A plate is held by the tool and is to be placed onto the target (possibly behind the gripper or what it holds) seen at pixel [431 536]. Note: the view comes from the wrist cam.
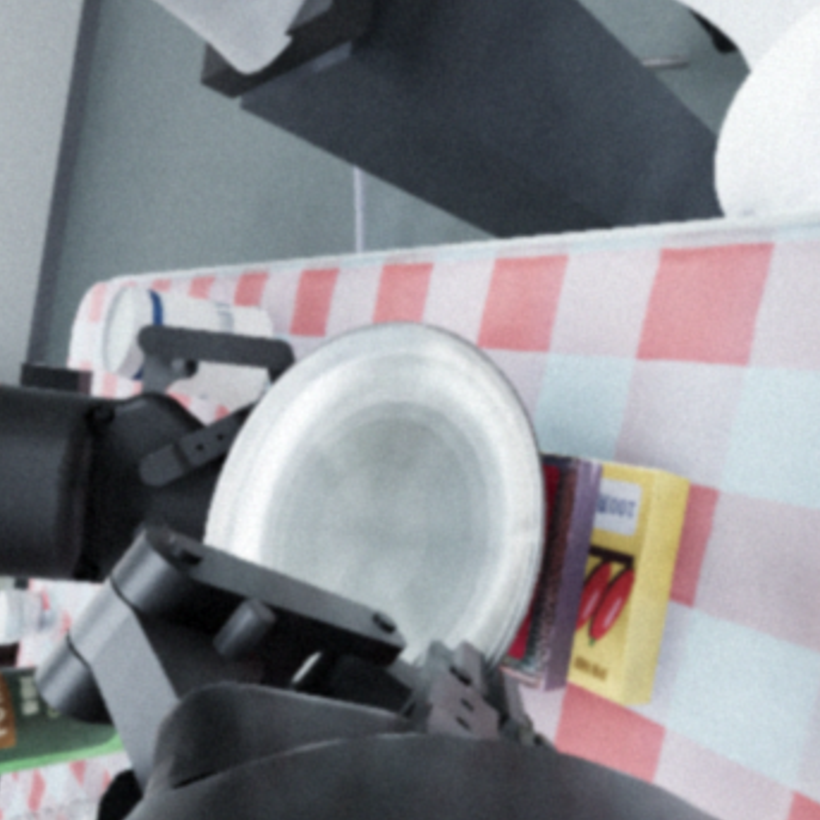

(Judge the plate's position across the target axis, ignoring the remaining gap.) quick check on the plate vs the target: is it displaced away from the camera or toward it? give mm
toward the camera, 19 mm
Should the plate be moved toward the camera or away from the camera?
away from the camera
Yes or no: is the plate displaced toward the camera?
Yes
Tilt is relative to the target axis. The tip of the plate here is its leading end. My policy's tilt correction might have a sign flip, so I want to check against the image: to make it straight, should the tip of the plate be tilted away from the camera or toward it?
The tip should be tilted toward the camera.
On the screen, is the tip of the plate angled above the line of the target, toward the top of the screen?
No
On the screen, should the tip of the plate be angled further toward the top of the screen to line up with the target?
Yes
